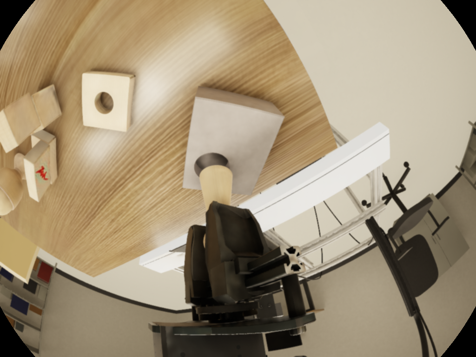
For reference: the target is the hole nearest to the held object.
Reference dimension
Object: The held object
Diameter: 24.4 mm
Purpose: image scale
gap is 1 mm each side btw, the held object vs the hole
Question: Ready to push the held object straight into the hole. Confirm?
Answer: No. Swing the held object's rear end 9 degrees towards the camera, pivoting on its leading end. Move the held object 2.7 mm left and 4.7 mm towards the camera. Then guide it straight in.
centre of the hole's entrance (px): (211, 167)
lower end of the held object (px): (216, 176)
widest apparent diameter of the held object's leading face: 33 px
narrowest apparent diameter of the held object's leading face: 22 px
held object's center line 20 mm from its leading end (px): (217, 199)
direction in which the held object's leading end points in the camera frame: [-0.12, -0.76, 0.64]
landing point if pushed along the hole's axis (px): (215, 172)
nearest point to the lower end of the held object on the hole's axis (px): (212, 171)
